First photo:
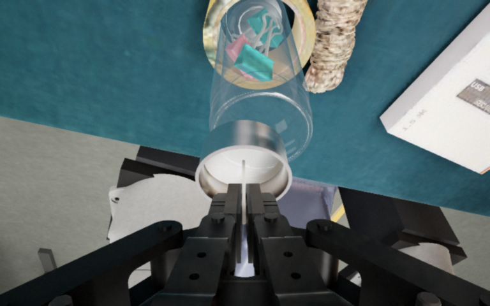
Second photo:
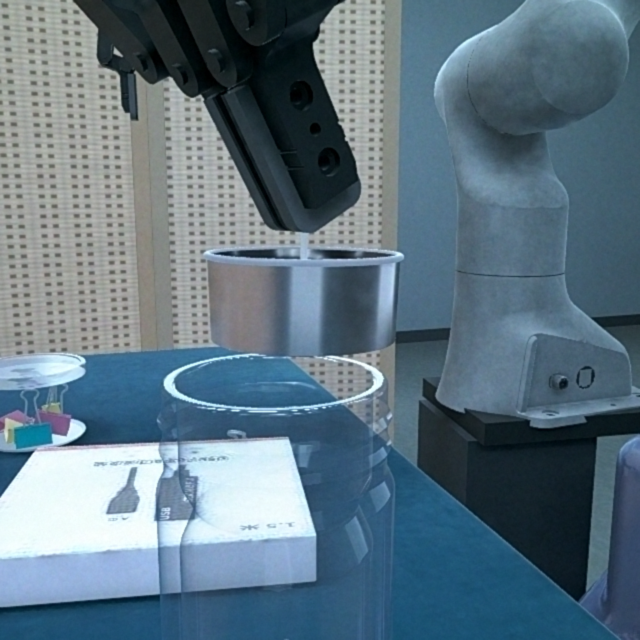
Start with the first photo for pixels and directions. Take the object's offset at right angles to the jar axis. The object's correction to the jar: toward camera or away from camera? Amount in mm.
Toward camera, 2.0 mm.
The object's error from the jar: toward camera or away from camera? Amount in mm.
Away from camera, 2.0 mm.
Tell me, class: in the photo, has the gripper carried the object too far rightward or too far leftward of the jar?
It has carried it too far leftward.
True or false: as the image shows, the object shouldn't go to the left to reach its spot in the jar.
True
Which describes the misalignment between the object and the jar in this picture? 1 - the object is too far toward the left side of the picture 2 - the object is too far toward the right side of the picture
1
